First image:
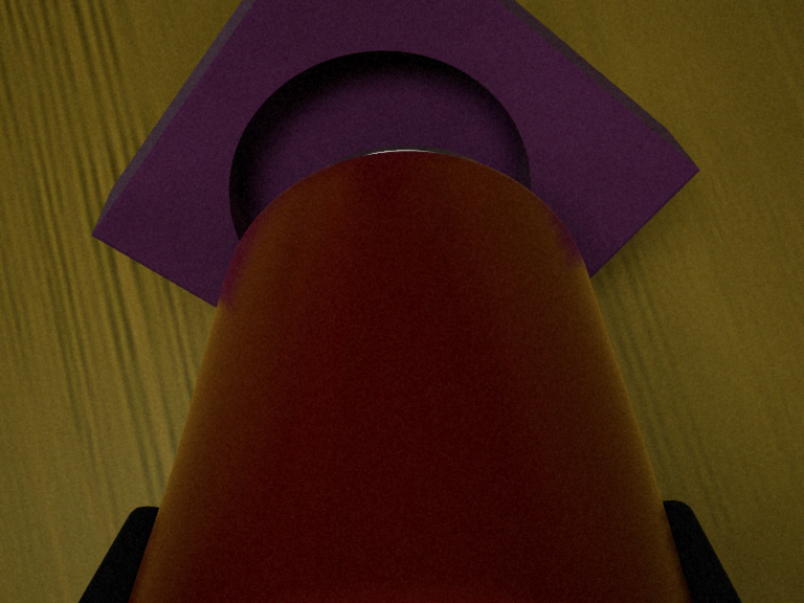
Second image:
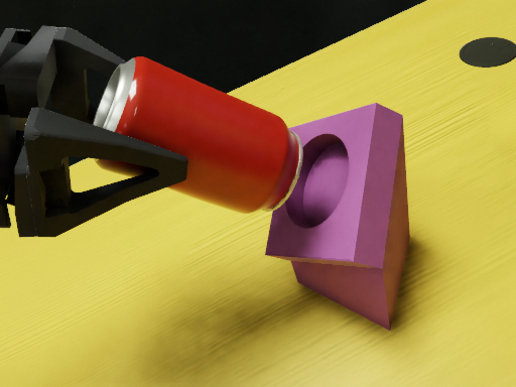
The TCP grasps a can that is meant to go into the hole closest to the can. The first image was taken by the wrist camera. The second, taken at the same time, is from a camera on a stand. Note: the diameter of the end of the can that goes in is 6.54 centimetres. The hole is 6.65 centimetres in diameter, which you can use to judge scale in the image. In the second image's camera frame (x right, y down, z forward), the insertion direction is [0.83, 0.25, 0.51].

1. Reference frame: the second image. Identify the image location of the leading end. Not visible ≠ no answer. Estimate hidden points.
(278, 171)
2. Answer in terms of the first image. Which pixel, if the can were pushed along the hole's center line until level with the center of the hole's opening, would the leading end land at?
(395, 200)
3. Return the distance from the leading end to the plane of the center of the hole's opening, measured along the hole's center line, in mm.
31 mm
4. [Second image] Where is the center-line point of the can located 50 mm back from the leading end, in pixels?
(210, 145)
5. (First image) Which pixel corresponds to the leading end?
(405, 271)
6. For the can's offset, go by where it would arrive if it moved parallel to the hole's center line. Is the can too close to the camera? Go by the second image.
Yes.
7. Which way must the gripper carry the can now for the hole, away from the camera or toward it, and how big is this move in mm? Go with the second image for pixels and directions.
Away from the camera, 2 mm.
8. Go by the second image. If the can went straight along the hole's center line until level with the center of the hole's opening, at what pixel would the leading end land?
(315, 184)
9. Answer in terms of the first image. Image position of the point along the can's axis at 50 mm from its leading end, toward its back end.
(406, 444)
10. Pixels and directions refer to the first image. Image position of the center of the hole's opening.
(381, 199)
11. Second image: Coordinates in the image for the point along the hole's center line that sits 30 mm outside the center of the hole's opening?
(279, 168)
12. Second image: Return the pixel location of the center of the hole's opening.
(314, 180)
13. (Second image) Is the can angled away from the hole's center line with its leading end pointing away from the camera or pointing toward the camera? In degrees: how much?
toward, 4°
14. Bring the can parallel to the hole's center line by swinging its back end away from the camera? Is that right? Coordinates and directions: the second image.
no
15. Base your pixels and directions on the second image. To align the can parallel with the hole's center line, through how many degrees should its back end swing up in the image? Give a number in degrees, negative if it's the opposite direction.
-2
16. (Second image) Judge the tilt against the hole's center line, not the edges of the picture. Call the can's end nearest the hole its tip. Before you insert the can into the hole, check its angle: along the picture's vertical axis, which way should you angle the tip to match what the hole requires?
Up
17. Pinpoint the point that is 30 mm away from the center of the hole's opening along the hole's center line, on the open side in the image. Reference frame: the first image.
(389, 268)
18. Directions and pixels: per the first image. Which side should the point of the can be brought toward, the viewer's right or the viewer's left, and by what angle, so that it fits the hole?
The viewer's left, 4°
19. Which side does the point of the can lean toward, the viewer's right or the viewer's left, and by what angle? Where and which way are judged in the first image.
The viewer's right, 4°
